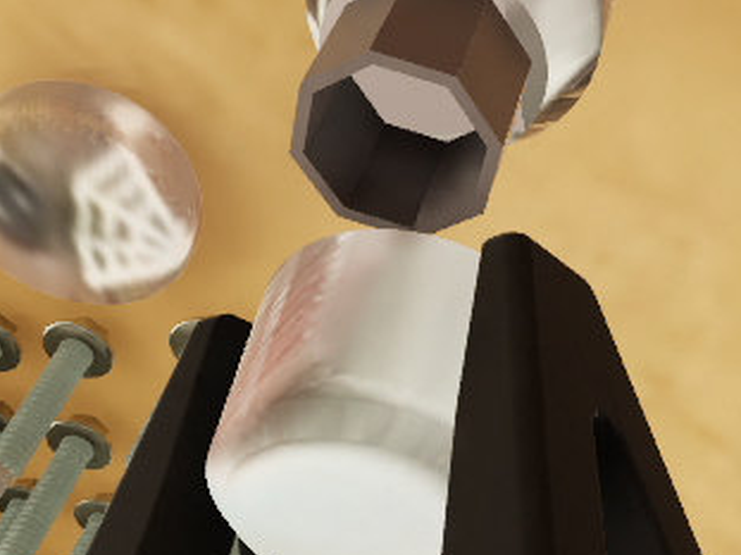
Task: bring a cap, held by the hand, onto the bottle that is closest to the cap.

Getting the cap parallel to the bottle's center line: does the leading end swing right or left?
right
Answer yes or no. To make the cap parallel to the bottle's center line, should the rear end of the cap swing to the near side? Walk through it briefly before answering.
Leading end at [411, 339]
20 mm back along its center line: [360, 522]
If it were straight, that would be at [350, 506]
The difference has a component of 12.6 px to the far side
At about 8.03 px/mm, that's 12.6 / 8.03 = 1.6 mm
Its rear end leans asin(1.6 / 20) = 5° that way, so its leading end points to the near side
=> yes
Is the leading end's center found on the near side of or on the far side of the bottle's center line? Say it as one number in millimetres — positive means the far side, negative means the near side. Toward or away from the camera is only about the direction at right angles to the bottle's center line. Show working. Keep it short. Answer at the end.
Leading end at [411, 339], bottle at [393, 150]
Gap along the axis ≈ 19.6 mm
Pushed straight on, it lands at [458, 210]
Its miss has a component of 31.5 px to the far side
Scale that way ≈ 8.07 px/mm
Offset = 31.5 / 8.07 = 3.9 mm
=> 3.9
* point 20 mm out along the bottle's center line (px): [336, 277]
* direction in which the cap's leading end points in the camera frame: [0.16, -0.72, 0.68]
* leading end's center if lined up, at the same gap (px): [337, 274]
